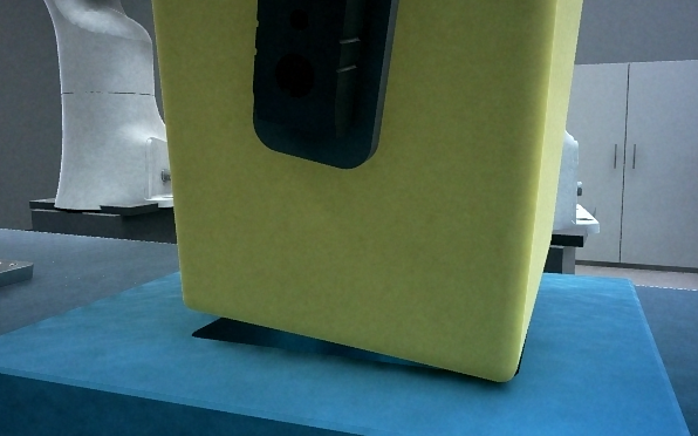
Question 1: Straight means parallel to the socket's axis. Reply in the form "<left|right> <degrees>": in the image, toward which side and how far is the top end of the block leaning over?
right 2

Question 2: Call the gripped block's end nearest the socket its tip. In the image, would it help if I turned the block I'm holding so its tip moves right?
Yes

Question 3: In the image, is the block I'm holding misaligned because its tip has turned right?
No

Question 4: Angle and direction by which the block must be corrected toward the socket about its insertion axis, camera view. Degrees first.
2° counterclockwise

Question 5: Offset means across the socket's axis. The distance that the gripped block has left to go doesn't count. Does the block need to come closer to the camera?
No.

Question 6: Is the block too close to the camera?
Yes.

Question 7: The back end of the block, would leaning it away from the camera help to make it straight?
Yes

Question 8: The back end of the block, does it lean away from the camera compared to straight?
No
